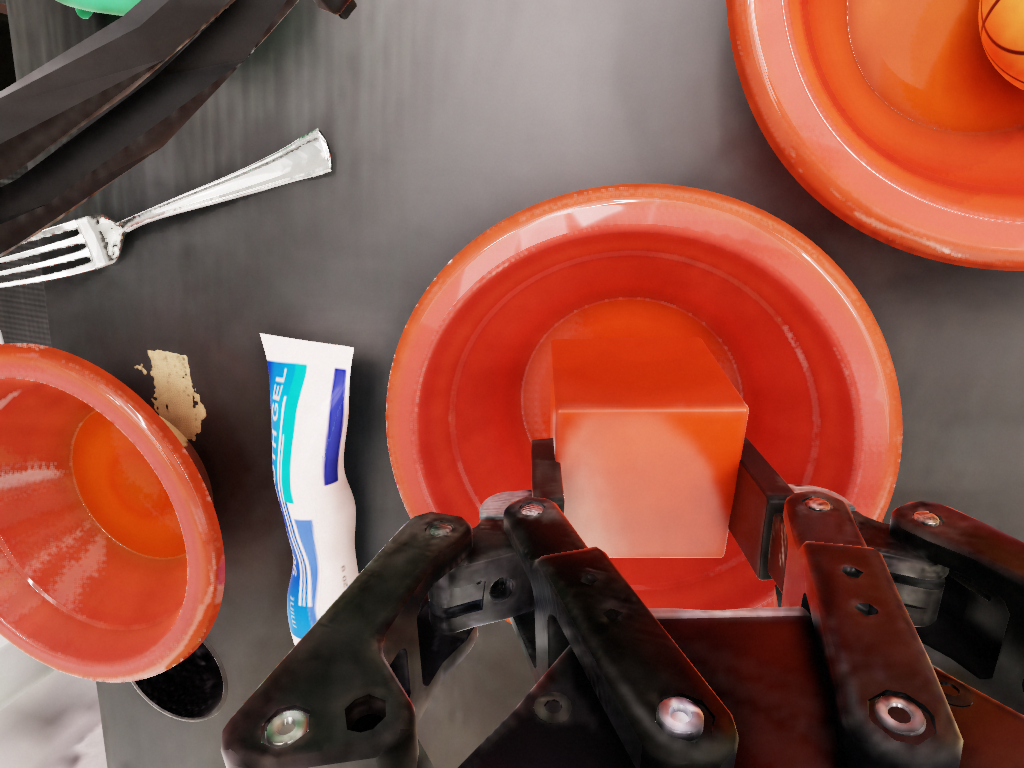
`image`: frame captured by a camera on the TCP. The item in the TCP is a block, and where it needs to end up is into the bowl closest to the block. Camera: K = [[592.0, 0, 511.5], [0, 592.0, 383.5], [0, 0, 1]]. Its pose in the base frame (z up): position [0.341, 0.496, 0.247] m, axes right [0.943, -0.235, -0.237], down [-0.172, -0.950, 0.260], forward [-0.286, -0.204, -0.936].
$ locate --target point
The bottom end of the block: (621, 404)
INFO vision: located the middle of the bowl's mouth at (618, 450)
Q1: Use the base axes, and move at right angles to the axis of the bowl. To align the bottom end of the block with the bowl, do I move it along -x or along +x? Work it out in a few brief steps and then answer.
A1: Move right ≈ 2.1 mm, along [0.93, -0.37, 0.00]
Move to the far side ≈ 19.5 mm, along [-0.37, -0.93, 0.00]
x: 2.1 × 0.93 + 19.5 × -0.37 = -5.3 mm
Answer: -x
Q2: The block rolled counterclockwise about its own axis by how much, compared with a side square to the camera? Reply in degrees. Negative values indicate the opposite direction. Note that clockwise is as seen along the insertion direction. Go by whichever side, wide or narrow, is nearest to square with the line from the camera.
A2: -17
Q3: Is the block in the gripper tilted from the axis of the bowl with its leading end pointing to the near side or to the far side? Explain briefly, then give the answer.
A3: Leading end at (621, 404)
30 mm back along its center line: (635, 454)
If it were straight, that would be at (614, 435)
The difference has a component of 15.7 px to the far side
At about 3.36 px/mm, that's 15.7 / 3.36 = 4.7 mm
Its rear end leans asin(4.7 / 30) = 9° that way, so its leading end points to the near side
Answer: near side
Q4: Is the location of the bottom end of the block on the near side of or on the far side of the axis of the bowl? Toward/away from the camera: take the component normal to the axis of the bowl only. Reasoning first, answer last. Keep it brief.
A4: Leading end at (621, 404), bowl at (618, 450)
Gap along the axis ≈ 8.8 mm
Pushed straight in, it lands at (623, 396)
Its miss has a component of 53.7 px to the near side
Scale that way ≈ 2.76 px/mm
Offset = 53.7 / 2.76 = 19.5 mm
Answer: near side
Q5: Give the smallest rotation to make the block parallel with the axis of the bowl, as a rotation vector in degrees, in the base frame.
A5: [-13, -9, 0]
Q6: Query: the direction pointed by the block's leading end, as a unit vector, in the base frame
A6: [-0.15, 0.23, -0.96]
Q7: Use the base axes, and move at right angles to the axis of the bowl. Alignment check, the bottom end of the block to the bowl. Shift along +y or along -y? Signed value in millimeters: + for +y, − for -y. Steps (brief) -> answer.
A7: Move right ≈ 2.1 mm, along [0.93, -0.37, 0.00]
Move to the far side ≈ 19.5 mm, along [-0.37, -0.93, 0.00]
y: 2.1 × -0.37 + 19.5 × -0.93 = -18.9 mm
Answer: -18.9
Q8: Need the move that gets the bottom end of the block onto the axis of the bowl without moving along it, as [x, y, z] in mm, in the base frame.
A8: [-5.2, -18.9, 0.0]
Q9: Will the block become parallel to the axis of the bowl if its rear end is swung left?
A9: yes
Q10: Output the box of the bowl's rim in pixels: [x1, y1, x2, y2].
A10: [421, 234, 855, 632]
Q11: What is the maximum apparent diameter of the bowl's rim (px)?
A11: 437
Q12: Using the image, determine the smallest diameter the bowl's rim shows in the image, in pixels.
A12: 398
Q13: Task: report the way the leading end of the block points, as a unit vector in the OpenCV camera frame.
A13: [0.03, -0.44, 0.90]
